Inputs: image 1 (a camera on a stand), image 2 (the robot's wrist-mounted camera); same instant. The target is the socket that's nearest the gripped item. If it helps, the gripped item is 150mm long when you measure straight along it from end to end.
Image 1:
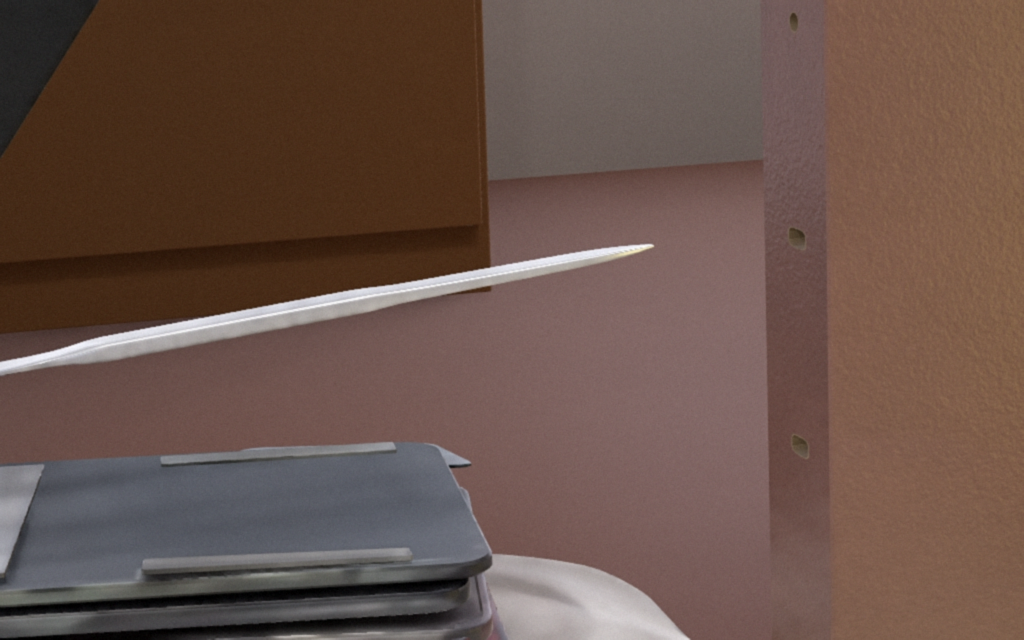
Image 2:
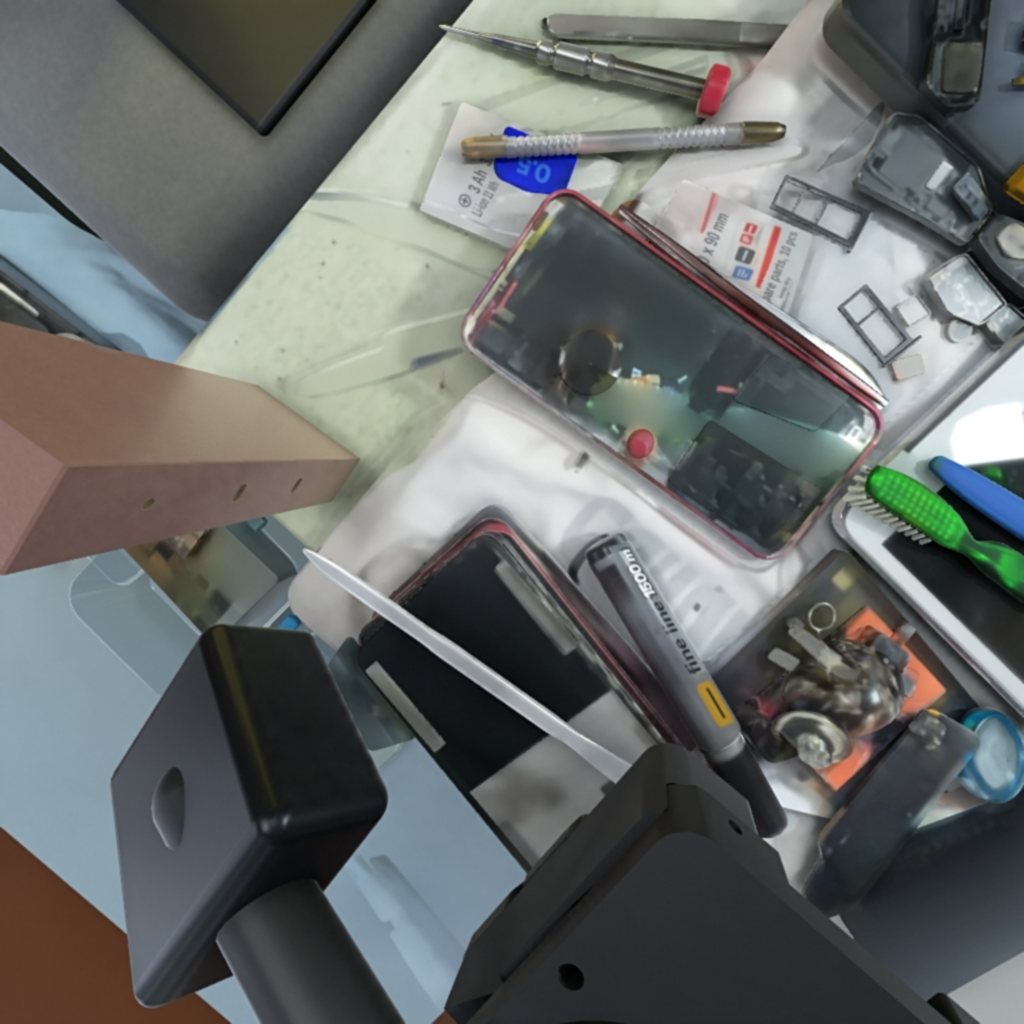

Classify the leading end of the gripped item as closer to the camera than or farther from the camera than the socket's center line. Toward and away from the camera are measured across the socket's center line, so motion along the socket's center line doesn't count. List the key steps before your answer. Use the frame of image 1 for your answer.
Image 1: leading end at (653, 245), socket at (797, 238)
Image 2: leading end at (303, 549), socket at (239, 492)
Let g be the gap along the axis, d the offset away from image 1's camera, and s the offset downward in image 1
s ≈ -1.6 mm
In image 1 it looks 24.7 mm out along the axis: 0.91 g + 0.42 d = 24.7
In image 2 it looks 2.8 mm across the axis (down is positive): 0.82 d - 0.57 s = 2.8
Solving: g = 26.1 mm, d = 2.3 mm
Answer: Farther

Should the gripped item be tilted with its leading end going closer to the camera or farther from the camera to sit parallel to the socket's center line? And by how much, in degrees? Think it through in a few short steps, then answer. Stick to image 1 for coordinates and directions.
If it were straight, the gripped item would be seen about 68° from end-on
It's seen about 70° from end-on
Its tail end leans 70 - 68 = 2° farther from the camera, so its leading end points closer to the camera
Answer: 2° farther

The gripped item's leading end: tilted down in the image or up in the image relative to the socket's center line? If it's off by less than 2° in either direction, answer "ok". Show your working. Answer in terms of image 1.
Leading end at (653, 245)
50 mm back along its center line: (376, 298)
If it were straight, that would be at (376, 277)
The difference has a component of 20.6 px down in the image
At about 5.98 px/mm, that's 20.6 / 5.98 = 3.4 mm
Its tail end leans asin(3.4 / 50) = 4° that way, so its leading end points up in the image
Answer: Up

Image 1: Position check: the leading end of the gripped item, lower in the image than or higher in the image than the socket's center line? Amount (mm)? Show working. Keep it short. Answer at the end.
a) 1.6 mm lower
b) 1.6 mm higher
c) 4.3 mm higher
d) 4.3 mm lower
Leading end at (653, 245), socket at (797, 238)
Gap along the axis ≈ 26.2 mm
Pushed straight in, it lands at (790, 230)
Its miss has a component of 9.1 px up in the image
Scale that way ≈ 5.69 px/mm
Offset = 9.1 / 5.69 = 1.6 mm
Answer: b
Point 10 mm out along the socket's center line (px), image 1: (745, 244)
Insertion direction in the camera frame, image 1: [0.94, -0.12, 0.32]
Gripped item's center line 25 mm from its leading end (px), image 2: (370, 596)
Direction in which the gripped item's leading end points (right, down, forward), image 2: [-0.80, -0.59, -0.10]
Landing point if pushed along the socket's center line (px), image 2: (233, 499)

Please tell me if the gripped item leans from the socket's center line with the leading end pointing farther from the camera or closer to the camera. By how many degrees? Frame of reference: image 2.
5° closer

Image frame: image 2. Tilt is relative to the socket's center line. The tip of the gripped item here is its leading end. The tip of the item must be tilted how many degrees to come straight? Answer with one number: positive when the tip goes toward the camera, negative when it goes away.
-5°
